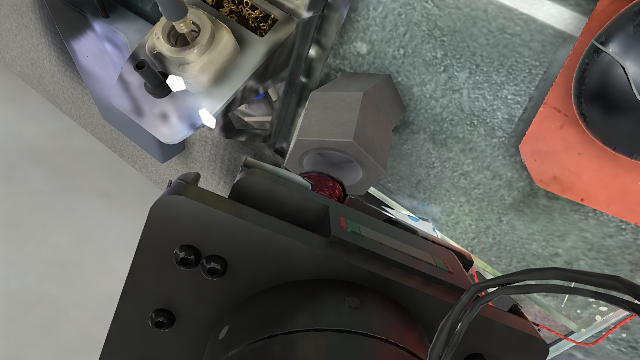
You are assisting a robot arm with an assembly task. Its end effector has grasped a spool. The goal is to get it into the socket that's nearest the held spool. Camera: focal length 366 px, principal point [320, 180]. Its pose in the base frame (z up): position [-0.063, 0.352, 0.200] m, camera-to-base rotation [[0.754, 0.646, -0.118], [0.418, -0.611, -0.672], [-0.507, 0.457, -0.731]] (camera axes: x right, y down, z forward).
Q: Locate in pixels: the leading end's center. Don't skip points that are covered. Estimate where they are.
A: [317, 190]
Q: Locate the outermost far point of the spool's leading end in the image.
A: [313, 209]
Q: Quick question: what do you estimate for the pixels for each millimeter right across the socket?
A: 1.9
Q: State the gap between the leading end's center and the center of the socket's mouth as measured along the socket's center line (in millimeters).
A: 13.4 mm
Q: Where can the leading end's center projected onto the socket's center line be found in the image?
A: [327, 190]
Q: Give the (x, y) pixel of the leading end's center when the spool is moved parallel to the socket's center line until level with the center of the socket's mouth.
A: [323, 170]
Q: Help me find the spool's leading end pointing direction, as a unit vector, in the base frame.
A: [-0.41, 0.01, -0.91]
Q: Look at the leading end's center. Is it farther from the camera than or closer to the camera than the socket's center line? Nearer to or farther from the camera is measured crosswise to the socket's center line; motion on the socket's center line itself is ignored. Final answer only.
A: Farther
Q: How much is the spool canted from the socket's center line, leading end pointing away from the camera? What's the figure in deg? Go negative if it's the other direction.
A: 13
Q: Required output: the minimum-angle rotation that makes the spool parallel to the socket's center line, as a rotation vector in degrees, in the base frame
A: [12, 2, -5]
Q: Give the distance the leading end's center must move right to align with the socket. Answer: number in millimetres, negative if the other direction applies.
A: 4.6
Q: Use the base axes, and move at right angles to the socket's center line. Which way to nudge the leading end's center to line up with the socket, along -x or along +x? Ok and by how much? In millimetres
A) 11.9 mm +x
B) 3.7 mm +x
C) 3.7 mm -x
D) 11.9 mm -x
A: B
